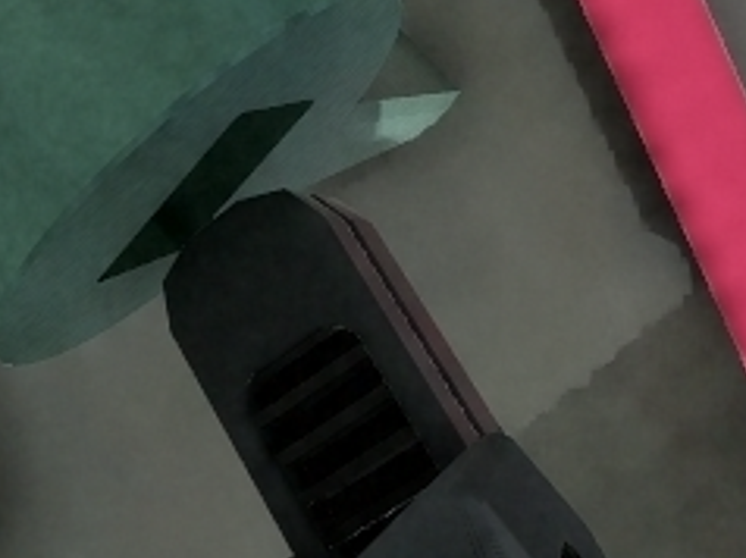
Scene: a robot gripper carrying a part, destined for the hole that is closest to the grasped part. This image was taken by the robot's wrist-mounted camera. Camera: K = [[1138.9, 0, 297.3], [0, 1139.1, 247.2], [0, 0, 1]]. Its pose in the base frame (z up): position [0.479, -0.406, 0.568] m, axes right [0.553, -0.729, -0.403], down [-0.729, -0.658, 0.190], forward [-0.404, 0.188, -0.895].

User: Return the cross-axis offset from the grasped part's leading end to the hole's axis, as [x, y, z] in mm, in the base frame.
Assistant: [0.0, 0.0, 0.3]
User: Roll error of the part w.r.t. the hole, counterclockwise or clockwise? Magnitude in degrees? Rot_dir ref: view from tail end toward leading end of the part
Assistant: clockwise, 8°
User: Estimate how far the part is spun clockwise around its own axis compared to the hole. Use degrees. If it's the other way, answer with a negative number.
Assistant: +8
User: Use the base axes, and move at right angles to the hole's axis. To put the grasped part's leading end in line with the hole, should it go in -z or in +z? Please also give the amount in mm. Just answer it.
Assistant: 0 mm
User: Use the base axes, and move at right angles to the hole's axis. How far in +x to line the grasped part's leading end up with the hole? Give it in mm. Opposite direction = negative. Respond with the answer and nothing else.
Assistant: 0
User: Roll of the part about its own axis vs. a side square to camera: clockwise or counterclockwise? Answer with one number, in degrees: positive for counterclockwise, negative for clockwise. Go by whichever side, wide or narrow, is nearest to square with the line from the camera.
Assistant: +22
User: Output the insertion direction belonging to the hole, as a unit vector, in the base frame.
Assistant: [0.10, 0.99, 0.00]
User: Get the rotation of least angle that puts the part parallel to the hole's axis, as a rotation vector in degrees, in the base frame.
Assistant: [11, -1, 7]
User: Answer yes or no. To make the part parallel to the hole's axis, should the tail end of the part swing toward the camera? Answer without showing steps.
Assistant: no
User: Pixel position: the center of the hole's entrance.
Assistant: [209, 188]
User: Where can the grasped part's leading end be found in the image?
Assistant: [242, 223]
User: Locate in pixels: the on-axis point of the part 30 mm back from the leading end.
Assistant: [386, 467]
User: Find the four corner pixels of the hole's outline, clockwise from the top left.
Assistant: [239, 113], [319, 97], [185, 248], [93, 285]
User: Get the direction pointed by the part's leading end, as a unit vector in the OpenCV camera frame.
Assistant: [-0.50, -0.83, 0.27]
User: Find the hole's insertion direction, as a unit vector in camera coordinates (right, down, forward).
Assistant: [-0.67, -0.73, 0.15]
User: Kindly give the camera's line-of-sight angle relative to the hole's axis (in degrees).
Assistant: 76°
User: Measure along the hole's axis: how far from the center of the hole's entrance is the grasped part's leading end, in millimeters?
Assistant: 5 mm
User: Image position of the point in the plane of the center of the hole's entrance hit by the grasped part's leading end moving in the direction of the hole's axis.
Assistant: [210, 188]
